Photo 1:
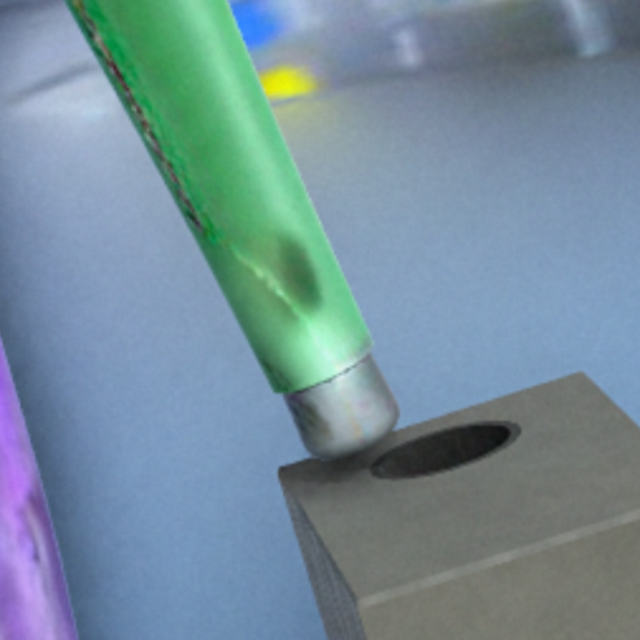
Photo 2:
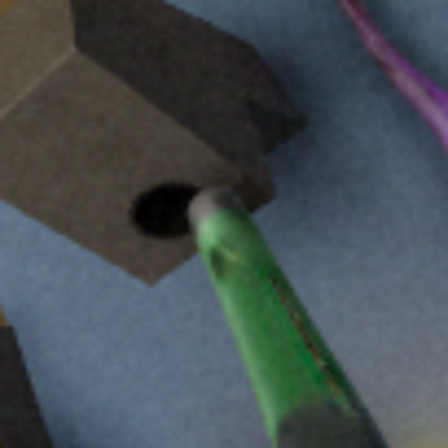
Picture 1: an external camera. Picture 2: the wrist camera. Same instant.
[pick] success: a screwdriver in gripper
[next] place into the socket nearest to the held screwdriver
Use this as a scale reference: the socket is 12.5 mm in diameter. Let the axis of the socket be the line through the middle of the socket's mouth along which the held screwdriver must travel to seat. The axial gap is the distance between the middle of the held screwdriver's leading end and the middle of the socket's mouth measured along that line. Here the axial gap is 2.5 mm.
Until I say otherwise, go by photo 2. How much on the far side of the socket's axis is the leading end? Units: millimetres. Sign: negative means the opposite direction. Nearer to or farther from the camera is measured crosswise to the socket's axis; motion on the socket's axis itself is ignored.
-2

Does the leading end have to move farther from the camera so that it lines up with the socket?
yes

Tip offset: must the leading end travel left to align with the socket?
yes

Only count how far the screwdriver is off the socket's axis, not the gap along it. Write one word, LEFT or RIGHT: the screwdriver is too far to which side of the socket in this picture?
RIGHT

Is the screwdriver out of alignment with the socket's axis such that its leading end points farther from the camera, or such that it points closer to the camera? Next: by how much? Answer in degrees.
2.9° farther

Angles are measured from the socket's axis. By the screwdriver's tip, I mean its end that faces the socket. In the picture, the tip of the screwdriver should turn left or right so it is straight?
right

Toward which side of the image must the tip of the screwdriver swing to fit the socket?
Right
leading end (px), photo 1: [359, 443]
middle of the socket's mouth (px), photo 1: [445, 449]
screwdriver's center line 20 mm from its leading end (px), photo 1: [268, 253]
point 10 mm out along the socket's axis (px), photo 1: [416, 349]
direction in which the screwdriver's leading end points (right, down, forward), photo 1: [0.42, 0.88, 0.21]
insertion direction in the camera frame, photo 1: [0.28, 0.93, 0.24]
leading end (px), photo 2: [211, 204]
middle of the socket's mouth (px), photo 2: [169, 211]
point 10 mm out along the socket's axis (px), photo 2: [177, 251]
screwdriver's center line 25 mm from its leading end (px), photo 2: [259, 300]
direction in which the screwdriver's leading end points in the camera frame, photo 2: [-0.34, -0.78, 0.52]
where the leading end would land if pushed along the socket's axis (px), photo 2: [209, 194]
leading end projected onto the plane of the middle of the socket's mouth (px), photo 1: [367, 467]
